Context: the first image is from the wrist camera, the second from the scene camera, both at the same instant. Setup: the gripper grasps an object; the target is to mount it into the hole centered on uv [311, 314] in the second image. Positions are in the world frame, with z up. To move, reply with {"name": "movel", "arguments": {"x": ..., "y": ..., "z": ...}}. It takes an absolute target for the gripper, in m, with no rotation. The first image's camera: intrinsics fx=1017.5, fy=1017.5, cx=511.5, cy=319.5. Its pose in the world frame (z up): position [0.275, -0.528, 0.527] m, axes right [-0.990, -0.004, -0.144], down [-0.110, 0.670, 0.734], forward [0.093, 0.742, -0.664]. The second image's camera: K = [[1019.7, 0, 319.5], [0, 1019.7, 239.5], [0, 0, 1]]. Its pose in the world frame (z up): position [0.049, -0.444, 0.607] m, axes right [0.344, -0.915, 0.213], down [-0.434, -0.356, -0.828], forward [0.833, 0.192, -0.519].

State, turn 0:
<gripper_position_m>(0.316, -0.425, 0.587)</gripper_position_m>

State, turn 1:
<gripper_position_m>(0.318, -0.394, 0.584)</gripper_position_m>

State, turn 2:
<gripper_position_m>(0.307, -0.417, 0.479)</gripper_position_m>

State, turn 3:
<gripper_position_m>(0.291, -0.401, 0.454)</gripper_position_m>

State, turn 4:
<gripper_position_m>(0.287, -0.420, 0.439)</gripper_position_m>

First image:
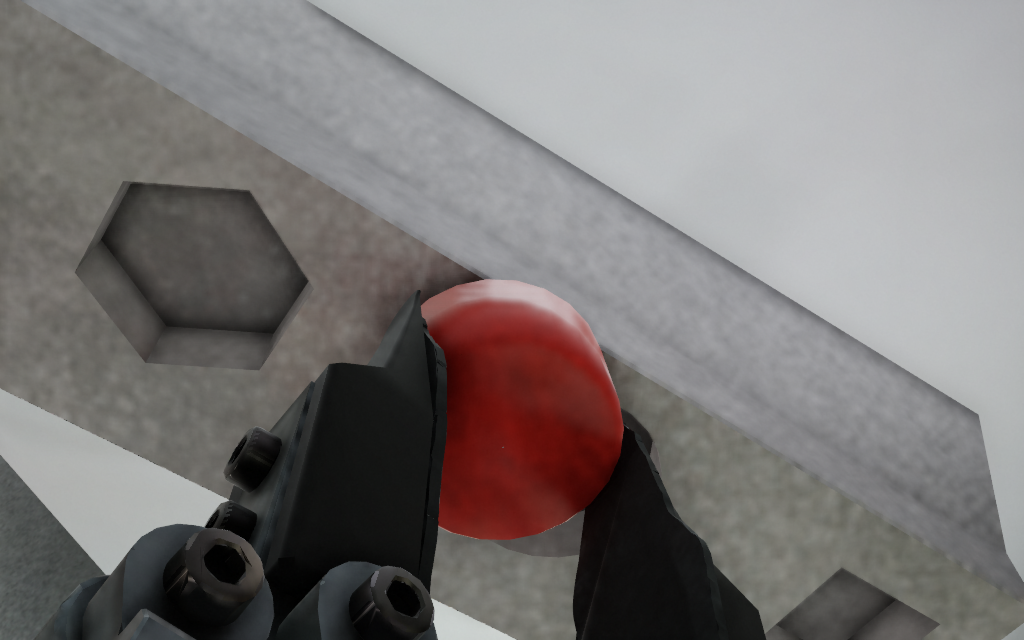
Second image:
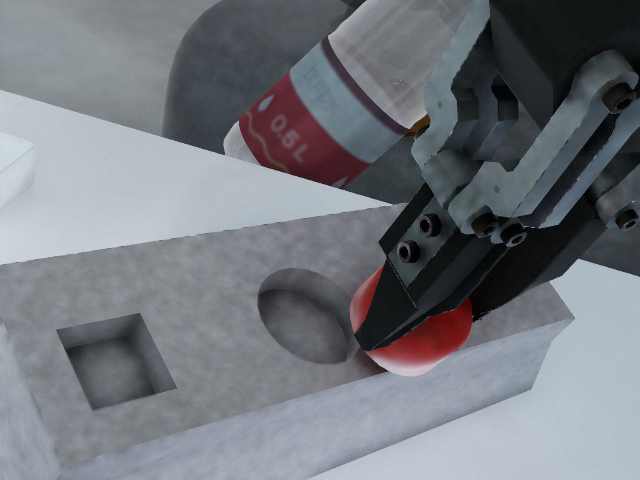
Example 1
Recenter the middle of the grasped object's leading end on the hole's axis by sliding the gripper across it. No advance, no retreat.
{"name": "movel", "arguments": {"x": 0.277, "y": -0.399, "z": 0.444}}

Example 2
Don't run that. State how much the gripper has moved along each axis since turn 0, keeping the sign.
(-0.029, 0.005, -0.148)

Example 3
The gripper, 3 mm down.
{"name": "movel", "arguments": {"x": 0.287, "y": -0.420, "z": 0.436}}
